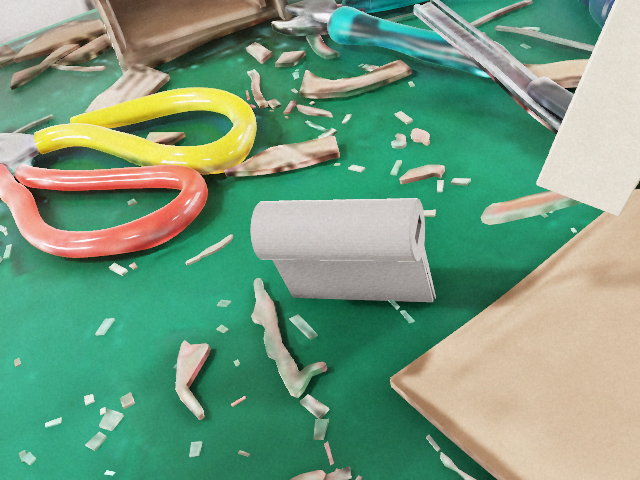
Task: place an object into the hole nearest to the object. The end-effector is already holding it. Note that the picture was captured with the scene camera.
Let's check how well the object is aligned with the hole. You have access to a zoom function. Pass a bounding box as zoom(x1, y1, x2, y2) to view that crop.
zoom(370, 100, 590, 320)
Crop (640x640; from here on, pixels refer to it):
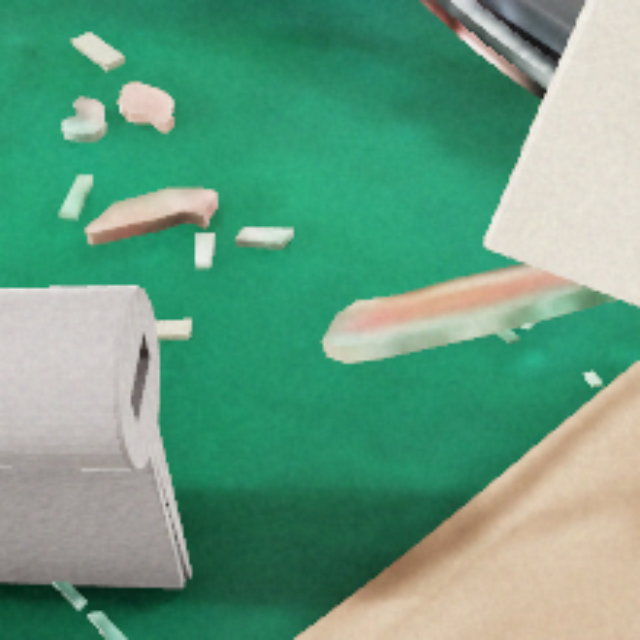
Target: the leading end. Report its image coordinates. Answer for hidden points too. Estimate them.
(325, 341)
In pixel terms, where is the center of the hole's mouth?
(140, 378)
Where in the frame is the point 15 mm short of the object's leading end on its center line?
(488, 302)
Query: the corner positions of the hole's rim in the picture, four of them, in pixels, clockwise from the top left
(143, 330), (150, 357), (137, 426), (130, 399)
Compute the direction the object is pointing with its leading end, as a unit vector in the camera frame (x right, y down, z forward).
[-0.86, 0.22, 0.46]
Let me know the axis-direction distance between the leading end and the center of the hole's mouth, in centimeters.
1.8 cm
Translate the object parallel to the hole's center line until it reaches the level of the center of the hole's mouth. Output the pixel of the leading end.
(136, 343)
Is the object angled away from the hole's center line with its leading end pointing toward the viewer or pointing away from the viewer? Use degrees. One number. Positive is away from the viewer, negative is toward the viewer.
8
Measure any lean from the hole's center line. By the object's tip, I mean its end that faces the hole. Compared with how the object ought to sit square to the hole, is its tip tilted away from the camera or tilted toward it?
Away from the camera
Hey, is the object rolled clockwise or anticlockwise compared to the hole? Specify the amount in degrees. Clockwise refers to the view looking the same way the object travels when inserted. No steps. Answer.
clockwise, 9°
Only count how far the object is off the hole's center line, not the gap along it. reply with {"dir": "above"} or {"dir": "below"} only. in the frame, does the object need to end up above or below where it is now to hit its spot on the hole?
{"dir": "below"}
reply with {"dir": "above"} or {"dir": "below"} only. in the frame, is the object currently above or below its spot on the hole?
{"dir": "above"}
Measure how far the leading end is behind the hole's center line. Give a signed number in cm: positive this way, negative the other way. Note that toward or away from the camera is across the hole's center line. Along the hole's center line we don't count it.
-0.2
